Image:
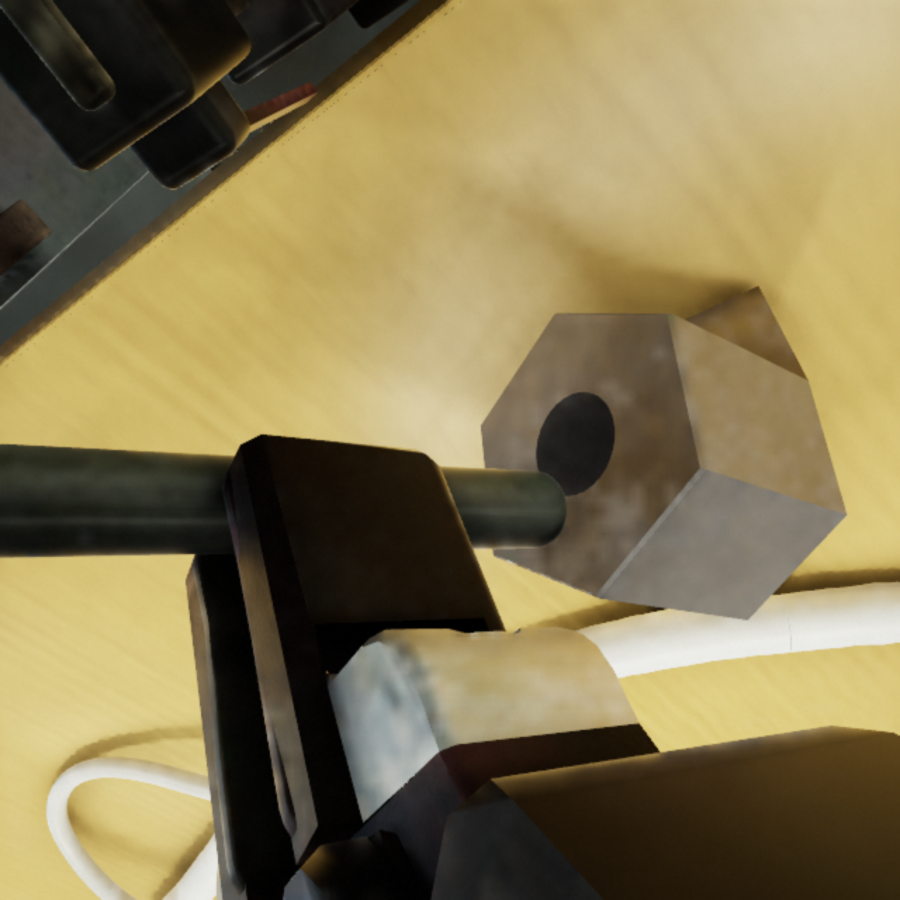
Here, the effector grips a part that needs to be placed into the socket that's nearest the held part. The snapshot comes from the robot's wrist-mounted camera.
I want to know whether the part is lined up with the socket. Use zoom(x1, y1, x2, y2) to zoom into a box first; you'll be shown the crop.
zoom(370, 350, 740, 720)
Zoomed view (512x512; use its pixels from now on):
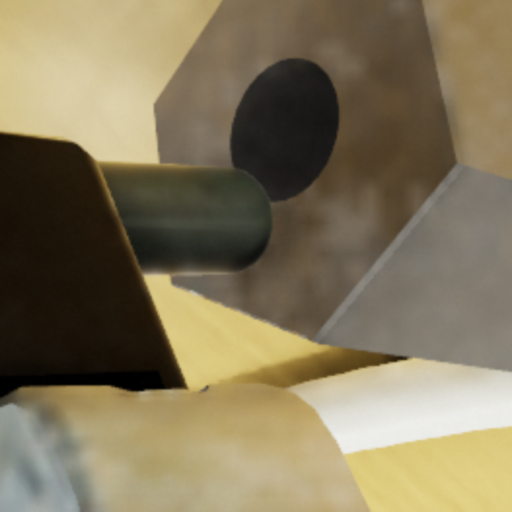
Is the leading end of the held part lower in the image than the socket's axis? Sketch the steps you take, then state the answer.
Leading end at [250, 220], socket at [282, 129]
Gap along the axis ≈ 3.5 mm
Pushed straight in, it lands at [275, 226]
Its miss has a component of 95.6 px down in the image
Scale that way ≈ 10.22 px/mm
Offset = 95.6 / 10.22 = 9.4 mm
So: yes
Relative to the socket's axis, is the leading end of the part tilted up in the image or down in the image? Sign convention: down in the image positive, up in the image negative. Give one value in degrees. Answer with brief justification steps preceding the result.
Leading end at [250, 220]
10 mm back along its center line: [166, 219]
If it were straight, that would be at [171, 202]
The difference has a component of 17.6 px down in the image
At about 11.11 px/mm, that's 17.6 / 11.11 = 1.6 mm
Its tail end leans asin(1.6 / 10) = 9° that way, so its leading end points up in the image
So: -9
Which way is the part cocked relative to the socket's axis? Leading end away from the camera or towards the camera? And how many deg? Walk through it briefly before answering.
Leading end at [250, 220]
10 mm back along its center line: [166, 219]
If it were straight, that would be at [171, 202]
The difference has a component of 1.8 px away from the camera
At about 7.17 px/mm, that's 1.8 / 7.17 = 0.3 mm
Its tail end leans asin(0.3 / 10) = 2° that way, so its leading end points towards the camera
So: towards, 2°
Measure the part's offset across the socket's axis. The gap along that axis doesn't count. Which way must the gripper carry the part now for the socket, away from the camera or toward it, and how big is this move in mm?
Away from the camera, 2.6 mm.
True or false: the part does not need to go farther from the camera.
False
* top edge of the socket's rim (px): [301, 58]
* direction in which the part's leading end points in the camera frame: [0.83, 0.05, 0.56]
